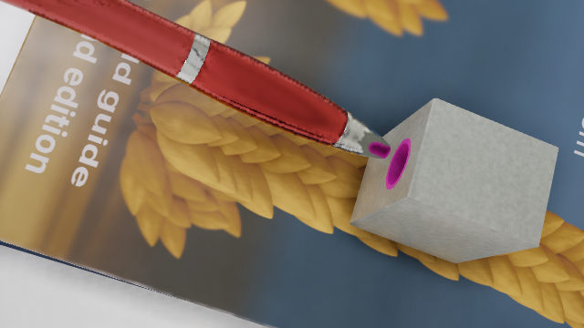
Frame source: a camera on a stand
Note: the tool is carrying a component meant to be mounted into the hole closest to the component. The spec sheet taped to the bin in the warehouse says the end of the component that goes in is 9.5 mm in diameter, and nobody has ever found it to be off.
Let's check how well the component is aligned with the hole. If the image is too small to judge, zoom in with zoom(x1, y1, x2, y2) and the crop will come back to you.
zoom(210, 50, 410, 250)
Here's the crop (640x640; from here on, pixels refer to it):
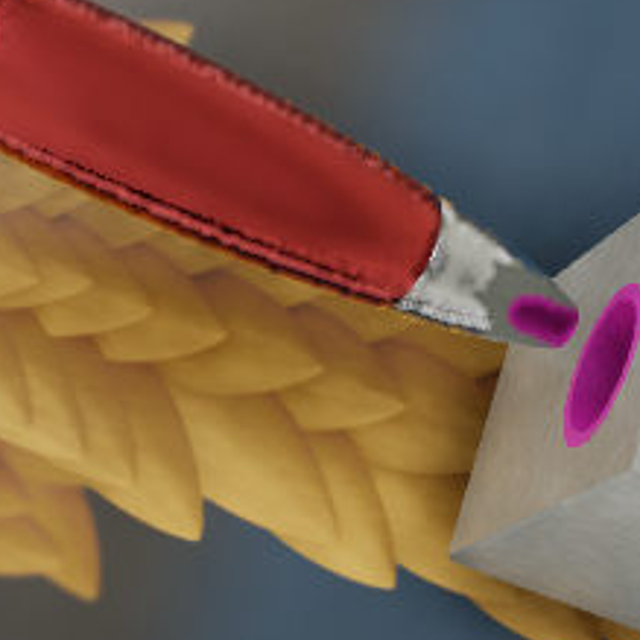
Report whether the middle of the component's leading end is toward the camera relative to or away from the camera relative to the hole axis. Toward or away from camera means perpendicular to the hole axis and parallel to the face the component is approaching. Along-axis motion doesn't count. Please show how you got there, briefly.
Leading end at (565, 327), hole at (602, 365)
Gap along the axis ≈ 3.1 mm
Pushed straight in, it lands at (601, 340)
Its miss has a component of 10.3 px away from the camera
Scale that way ≈ 3.58 px/mm
Offset = 10.3 / 3.58 = 2.9 mm
Final answer: away
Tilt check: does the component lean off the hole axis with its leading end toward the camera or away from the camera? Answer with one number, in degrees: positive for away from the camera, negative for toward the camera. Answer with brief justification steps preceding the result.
If it were straight, the component would be seen about 75° from end-on
It's seen about 62° from end-on
Its tail end leans 75 - 62 = 13° toward the camera, so its leading end points away from the camera
Final answer: 13
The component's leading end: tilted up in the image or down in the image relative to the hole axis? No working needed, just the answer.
down
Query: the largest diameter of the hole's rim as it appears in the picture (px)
144 px
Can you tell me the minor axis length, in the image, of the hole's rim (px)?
41 px
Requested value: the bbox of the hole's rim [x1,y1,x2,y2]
[570, 297, 636, 433]
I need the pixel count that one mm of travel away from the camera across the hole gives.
3.6
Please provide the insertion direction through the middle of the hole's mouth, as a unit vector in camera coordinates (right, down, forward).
[0.93, 0.35, 0.14]
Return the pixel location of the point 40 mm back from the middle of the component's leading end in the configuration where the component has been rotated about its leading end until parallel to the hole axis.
(95, 144)
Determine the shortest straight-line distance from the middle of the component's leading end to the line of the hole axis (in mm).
3.4 mm
